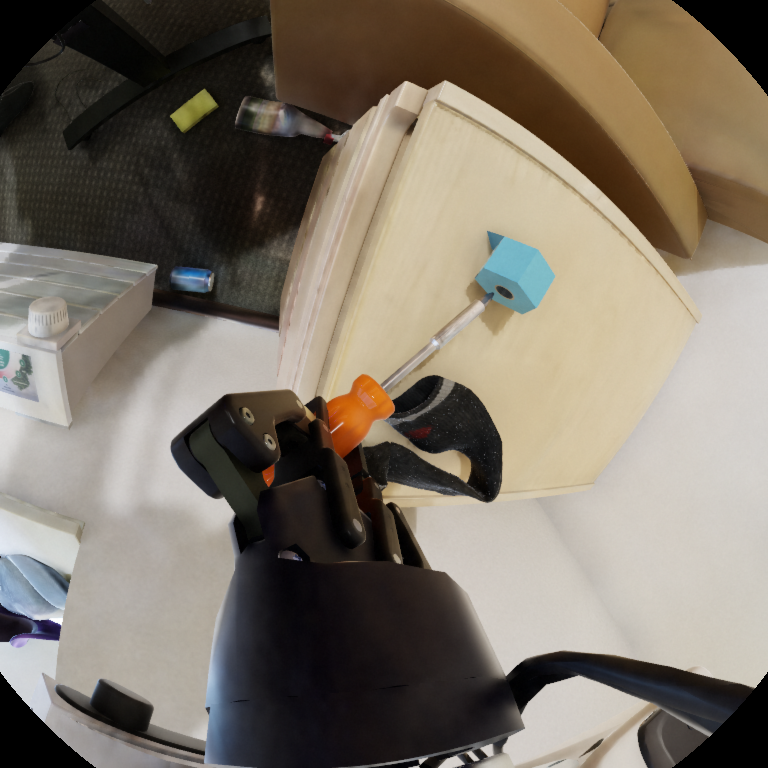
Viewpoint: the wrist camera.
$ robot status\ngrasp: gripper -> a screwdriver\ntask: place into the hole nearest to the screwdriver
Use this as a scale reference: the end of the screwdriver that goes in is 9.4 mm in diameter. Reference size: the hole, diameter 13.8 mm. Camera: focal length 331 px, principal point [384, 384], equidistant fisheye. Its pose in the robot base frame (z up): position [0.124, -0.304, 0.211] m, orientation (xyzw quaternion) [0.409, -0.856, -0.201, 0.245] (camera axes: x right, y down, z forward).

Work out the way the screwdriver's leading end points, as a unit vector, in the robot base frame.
[-0.14, -0.94, -0.32]

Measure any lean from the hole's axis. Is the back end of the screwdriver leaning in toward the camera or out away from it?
toward

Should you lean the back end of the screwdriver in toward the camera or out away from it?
away

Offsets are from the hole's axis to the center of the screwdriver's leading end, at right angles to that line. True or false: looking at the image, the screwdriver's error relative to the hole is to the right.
False

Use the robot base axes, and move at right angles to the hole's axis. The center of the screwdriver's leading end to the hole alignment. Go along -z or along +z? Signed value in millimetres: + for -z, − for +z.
-3.3

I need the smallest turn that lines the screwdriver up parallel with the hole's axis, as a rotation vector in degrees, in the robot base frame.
[-2, -6, 18]
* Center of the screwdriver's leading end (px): [493, 293]
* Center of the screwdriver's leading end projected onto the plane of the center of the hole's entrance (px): [497, 287]
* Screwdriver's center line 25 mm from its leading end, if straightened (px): [474, 321]
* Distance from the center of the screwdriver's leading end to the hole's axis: 6.3 mm
